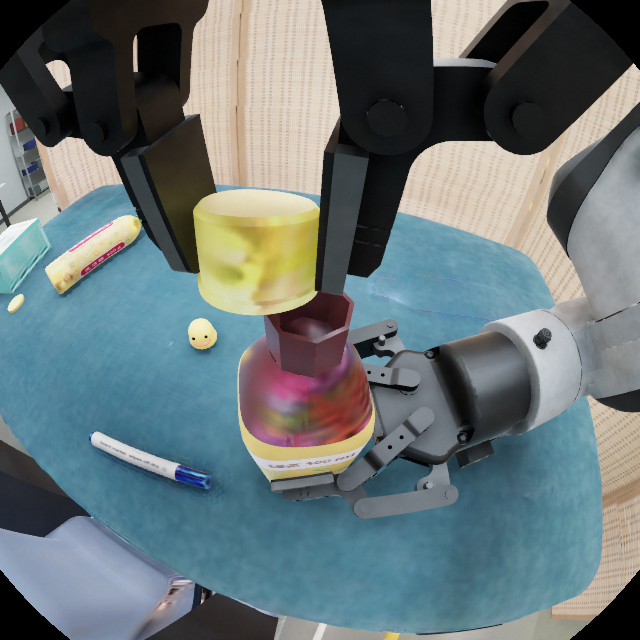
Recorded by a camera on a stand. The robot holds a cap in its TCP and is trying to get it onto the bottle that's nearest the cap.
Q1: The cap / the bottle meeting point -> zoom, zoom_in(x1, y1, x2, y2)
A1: zoom_in(100, 140, 420, 460)
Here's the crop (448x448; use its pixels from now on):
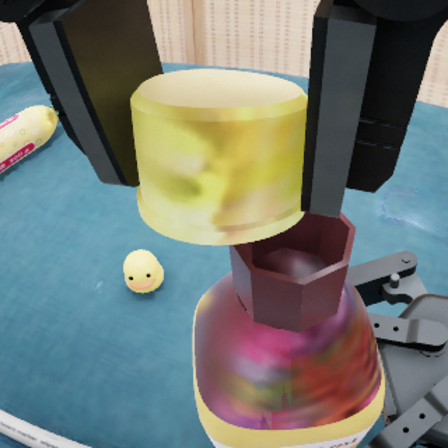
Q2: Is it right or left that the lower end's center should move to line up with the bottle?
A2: right
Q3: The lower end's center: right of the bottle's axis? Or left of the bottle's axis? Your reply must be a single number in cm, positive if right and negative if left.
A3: -1.45
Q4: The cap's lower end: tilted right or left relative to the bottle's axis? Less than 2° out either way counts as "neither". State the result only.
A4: left
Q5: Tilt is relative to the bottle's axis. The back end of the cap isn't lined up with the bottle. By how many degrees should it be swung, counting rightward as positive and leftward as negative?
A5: -3°
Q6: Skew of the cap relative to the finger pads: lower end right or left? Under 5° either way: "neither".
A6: neither
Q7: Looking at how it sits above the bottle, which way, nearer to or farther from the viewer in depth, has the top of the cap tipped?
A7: Away from the viewer
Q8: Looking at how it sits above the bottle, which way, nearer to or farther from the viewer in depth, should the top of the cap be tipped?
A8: Toward the viewer
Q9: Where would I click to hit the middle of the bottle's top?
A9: (293, 232)
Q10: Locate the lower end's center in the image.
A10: (222, 199)
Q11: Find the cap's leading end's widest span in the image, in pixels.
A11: 167 px
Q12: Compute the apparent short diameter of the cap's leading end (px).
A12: 83 px
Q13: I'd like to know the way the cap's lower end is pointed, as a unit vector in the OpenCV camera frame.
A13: [-0.10, 0.80, 0.59]
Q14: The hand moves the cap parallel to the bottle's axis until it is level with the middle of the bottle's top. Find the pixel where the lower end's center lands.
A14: (225, 231)
